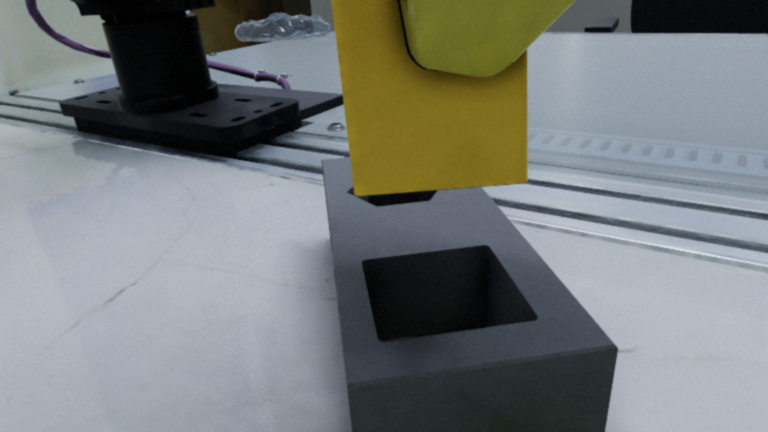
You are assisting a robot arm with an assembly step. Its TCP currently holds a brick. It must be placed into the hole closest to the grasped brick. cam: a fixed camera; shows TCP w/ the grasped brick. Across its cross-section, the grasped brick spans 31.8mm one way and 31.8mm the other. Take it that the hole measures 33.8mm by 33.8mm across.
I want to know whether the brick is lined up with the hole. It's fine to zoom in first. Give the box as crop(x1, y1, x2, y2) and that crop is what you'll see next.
crop(270, 42, 660, 432)
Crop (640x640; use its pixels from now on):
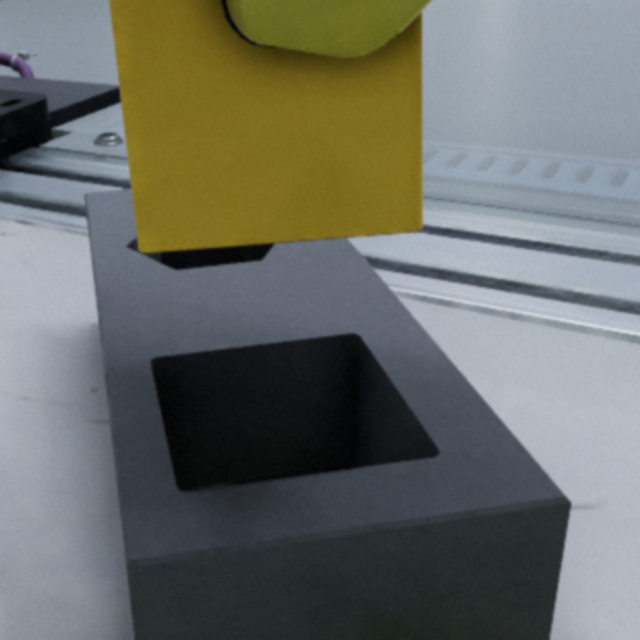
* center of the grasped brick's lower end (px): (272, 206)
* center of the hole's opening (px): (280, 401)
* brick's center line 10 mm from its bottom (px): (267, 128)
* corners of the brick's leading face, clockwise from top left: (157, 187), (377, 168), (425, 232), (137, 254)
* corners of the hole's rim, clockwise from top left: (149, 358), (357, 332), (443, 455), (178, 493)
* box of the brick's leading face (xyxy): [137, 168, 425, 254]
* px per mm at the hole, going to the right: 7.1
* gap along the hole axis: 29 mm
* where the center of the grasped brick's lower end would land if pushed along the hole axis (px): (276, 400)
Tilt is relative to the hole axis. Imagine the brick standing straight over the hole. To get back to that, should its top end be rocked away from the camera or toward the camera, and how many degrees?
Toward the camera, 5 degrees.
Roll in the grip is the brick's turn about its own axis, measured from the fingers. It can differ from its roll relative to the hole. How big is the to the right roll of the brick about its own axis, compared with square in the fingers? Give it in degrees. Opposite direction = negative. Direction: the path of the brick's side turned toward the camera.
-10
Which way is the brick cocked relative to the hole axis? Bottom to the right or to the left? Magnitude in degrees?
2° right
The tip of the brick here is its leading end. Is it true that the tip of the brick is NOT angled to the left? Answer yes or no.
yes
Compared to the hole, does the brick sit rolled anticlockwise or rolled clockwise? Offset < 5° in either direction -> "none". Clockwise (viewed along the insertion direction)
clockwise
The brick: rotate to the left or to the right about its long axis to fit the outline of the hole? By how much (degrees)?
10° right
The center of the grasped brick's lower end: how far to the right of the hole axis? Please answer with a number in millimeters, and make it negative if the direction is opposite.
-1
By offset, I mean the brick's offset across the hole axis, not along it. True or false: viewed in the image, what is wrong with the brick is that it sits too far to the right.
False
